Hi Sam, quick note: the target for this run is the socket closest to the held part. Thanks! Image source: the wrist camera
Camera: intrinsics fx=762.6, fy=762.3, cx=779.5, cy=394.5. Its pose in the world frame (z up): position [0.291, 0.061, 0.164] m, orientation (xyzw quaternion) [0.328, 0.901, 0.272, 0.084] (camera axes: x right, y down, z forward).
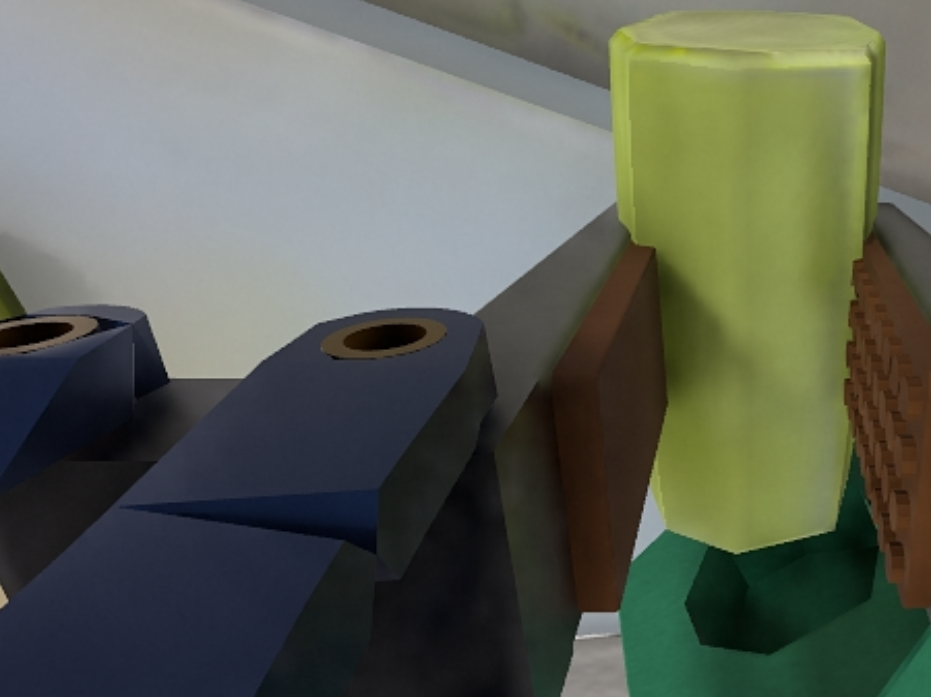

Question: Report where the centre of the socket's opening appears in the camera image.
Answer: (782, 563)
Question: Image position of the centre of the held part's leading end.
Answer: (751, 486)
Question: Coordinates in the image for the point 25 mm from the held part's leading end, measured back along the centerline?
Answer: (753, 344)
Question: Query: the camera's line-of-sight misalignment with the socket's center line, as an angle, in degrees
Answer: 48
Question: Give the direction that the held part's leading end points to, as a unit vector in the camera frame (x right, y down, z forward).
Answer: [-0.03, 0.82, 0.57]
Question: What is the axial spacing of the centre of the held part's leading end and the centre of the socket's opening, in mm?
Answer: 14.0
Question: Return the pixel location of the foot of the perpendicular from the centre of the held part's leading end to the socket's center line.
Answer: (749, 501)
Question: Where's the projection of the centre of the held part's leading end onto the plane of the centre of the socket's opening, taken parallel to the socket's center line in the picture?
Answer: (784, 549)
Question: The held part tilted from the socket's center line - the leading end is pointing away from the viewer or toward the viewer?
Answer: away
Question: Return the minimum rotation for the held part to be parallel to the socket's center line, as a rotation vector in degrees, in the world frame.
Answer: [2, -1, 23]
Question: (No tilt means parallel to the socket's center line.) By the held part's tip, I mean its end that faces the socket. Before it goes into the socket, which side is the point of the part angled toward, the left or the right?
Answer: It's angled toward the left.
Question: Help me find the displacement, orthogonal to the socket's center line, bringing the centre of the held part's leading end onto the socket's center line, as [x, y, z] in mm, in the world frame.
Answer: [0.4, -0.1, 3.1]
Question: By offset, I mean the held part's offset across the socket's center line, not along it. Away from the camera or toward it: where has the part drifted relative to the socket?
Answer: Away from it
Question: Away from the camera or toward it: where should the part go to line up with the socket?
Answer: Toward it
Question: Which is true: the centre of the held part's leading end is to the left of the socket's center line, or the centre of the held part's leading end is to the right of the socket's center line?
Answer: right
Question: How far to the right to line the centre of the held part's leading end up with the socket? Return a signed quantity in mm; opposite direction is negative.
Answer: -1.3
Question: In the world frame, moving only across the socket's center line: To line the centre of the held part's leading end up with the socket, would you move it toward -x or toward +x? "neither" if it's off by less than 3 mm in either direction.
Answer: neither
